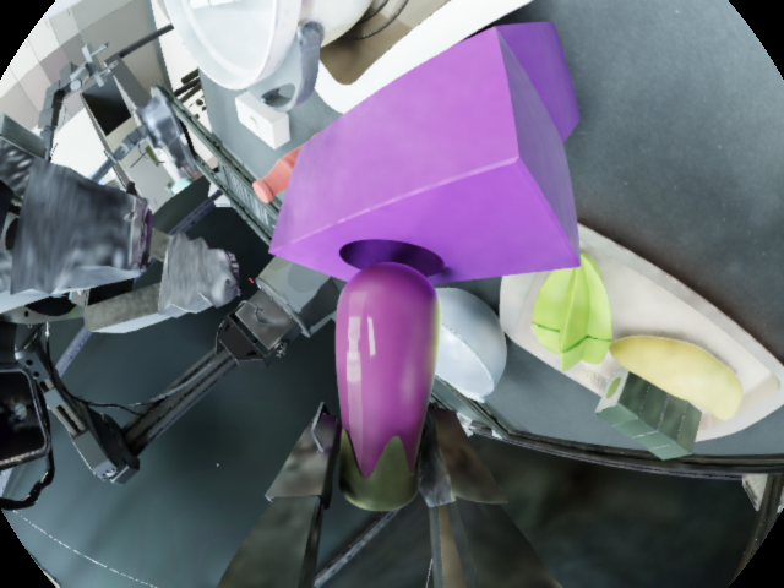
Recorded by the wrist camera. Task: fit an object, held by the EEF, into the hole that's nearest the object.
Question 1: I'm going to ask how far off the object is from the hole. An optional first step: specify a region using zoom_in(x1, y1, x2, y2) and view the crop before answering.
zoom_in(140, 128, 600, 588)
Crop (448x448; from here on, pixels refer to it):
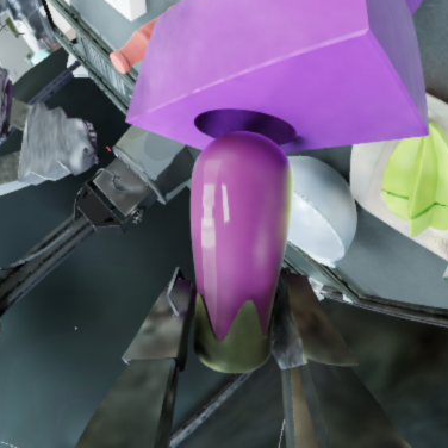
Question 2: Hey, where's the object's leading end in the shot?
[245, 134]
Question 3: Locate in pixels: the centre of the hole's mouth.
[244, 130]
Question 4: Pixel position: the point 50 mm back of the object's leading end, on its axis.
[236, 295]
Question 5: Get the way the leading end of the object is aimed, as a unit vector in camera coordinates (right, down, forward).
[0.06, -0.97, 0.24]
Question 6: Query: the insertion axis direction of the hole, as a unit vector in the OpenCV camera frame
[0.12, -0.96, 0.24]
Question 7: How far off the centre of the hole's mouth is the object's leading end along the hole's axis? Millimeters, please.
2.8 mm
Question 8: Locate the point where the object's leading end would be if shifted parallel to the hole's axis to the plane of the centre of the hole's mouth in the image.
[246, 126]
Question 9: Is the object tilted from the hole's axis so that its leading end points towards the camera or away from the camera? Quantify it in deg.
0°
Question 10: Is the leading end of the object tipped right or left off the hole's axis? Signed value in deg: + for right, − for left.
-4
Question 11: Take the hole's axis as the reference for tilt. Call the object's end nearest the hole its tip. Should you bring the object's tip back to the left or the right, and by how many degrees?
The right, 4°
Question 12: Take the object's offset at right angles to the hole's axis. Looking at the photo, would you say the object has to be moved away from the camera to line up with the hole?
Yes
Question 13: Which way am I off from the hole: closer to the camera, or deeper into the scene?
Closer to the camera.
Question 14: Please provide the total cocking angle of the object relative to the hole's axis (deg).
4°
